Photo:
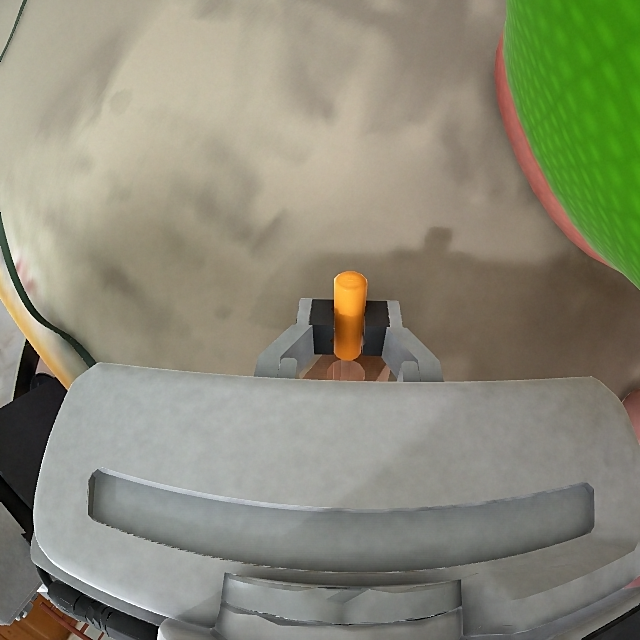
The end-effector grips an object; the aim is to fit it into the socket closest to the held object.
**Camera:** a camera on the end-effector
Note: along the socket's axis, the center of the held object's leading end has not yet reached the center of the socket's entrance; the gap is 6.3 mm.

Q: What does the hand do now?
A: Move the object 8.6 mm toward the viewer. Then guide it straight in.
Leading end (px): [347, 351]
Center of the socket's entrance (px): [345, 374]
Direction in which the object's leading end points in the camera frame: [0.03, 0.69, 0.72]
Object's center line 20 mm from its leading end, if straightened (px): [349, 321]
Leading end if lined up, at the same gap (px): [346, 366]
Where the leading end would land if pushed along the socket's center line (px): [346, 359]
